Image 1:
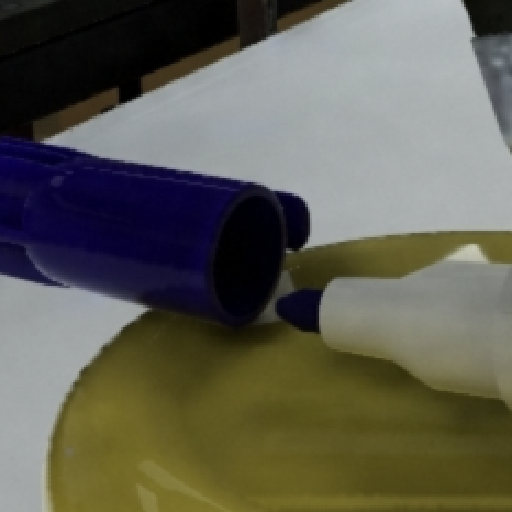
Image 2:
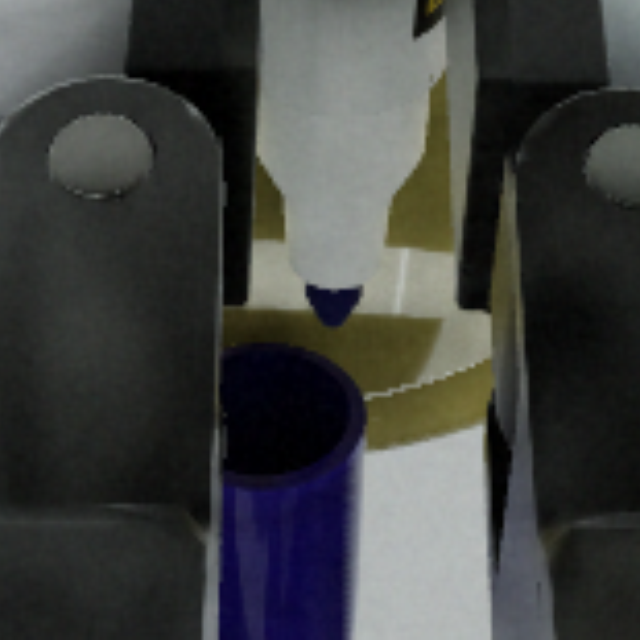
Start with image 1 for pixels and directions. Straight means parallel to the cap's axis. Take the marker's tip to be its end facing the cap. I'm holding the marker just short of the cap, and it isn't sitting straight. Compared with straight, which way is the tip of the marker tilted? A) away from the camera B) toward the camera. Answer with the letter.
A
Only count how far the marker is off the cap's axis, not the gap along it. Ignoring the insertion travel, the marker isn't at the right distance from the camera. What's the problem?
It's too close to the camera.
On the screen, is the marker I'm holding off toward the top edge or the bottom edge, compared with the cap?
bottom
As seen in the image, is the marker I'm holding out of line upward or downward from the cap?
downward
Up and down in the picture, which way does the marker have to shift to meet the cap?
Up
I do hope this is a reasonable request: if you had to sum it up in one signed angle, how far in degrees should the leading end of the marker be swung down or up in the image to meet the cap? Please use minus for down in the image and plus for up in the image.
+6°
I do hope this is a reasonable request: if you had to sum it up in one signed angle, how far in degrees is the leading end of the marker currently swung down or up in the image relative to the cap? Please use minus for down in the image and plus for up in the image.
-6°
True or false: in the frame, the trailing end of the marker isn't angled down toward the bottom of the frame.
True
